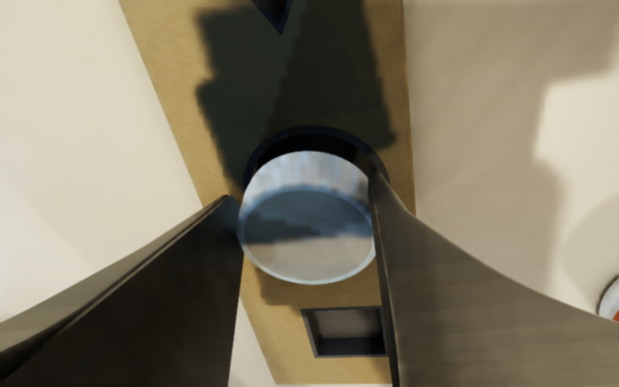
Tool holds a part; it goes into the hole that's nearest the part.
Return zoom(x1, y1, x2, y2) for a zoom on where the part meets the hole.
zoom(210, 30, 470, 290)
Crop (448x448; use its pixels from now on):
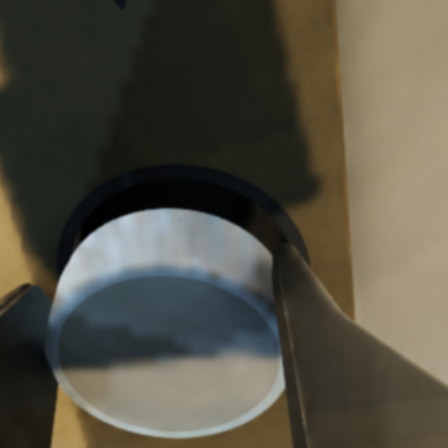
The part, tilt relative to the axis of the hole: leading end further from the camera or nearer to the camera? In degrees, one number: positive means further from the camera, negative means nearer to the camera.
-4
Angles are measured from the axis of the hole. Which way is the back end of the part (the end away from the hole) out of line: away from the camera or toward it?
Away from the camera
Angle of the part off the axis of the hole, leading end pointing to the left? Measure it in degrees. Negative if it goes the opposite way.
3
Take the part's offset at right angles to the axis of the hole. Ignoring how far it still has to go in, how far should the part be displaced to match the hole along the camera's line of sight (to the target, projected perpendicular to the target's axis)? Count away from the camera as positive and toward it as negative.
+3 mm
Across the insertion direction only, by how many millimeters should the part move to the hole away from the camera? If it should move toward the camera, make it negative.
+3 mm
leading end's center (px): (174, 300)
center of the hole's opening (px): (181, 278)
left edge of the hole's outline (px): (71, 260)
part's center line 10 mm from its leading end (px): (170, 341)
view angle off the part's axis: 42°
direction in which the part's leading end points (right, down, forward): [0.07, -0.64, 0.76]
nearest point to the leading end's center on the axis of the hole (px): (176, 313)
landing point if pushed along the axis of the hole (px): (179, 265)
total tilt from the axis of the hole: 5°
